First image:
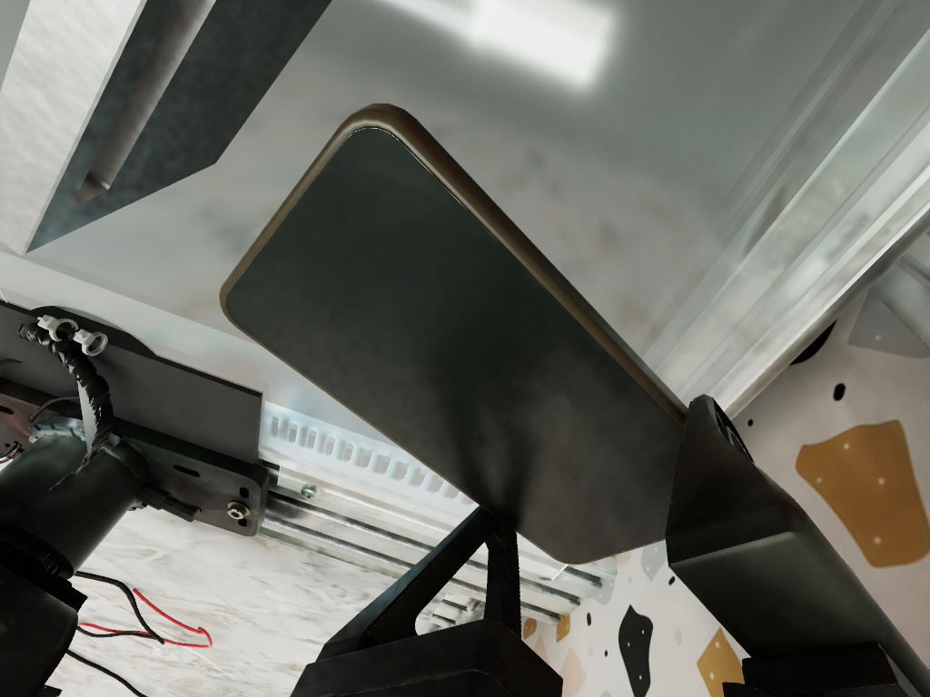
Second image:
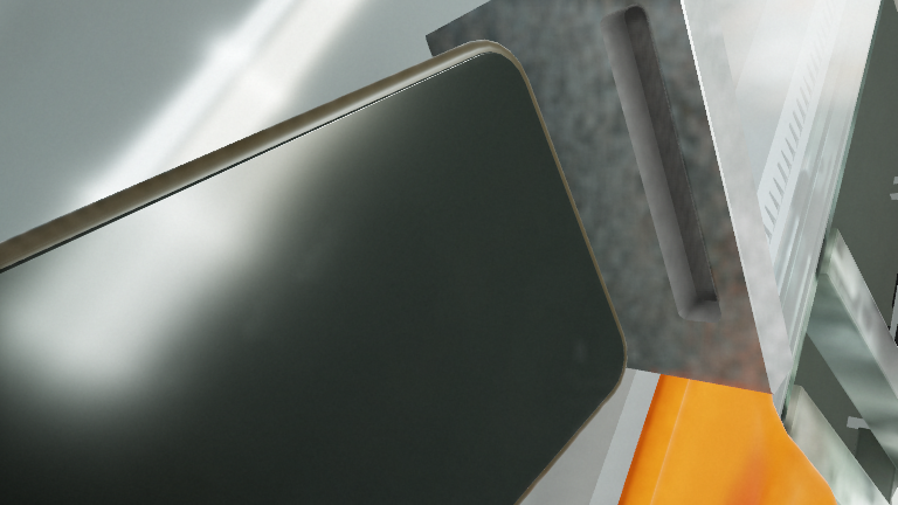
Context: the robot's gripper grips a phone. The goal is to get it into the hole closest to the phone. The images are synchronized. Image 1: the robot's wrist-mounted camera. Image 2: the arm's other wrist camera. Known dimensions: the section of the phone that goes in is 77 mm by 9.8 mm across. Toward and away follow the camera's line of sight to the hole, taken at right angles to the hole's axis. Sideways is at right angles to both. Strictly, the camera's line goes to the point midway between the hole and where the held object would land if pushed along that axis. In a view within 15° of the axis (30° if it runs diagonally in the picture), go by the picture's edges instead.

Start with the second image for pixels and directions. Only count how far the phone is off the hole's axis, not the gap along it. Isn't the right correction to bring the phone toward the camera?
Yes
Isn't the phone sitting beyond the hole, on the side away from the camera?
Yes
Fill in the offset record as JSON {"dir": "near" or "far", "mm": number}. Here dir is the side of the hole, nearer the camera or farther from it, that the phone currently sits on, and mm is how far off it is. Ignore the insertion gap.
{"dir": "far", "mm": 1}
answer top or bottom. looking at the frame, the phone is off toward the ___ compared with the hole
top
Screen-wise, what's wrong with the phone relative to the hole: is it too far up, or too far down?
It's too far up on the screen.
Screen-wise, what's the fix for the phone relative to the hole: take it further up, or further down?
Take it further down on the screen.
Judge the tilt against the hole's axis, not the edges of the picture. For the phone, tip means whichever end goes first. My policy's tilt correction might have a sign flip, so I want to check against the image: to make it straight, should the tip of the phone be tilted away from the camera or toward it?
The tip should be tilted away from the camera.
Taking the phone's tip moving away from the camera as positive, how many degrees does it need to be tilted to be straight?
2°
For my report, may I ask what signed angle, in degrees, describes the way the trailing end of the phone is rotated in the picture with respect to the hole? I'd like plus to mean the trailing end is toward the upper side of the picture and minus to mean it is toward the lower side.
-2°
